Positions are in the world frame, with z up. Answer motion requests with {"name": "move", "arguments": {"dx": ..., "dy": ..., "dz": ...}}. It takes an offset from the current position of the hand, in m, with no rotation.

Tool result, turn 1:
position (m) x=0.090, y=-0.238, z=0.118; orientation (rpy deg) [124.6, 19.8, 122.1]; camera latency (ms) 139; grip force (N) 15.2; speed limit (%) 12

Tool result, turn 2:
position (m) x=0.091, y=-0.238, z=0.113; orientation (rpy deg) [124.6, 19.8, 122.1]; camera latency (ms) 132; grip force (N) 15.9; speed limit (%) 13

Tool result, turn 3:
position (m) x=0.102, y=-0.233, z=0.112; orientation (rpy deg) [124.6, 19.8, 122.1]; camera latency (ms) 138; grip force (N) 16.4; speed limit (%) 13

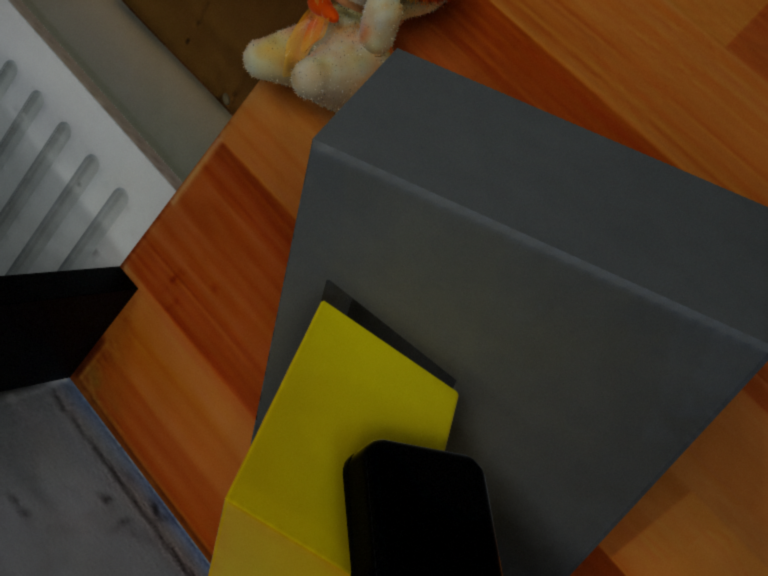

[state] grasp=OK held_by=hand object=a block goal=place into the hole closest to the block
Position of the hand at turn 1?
x=0.090, y=-0.238, z=0.118
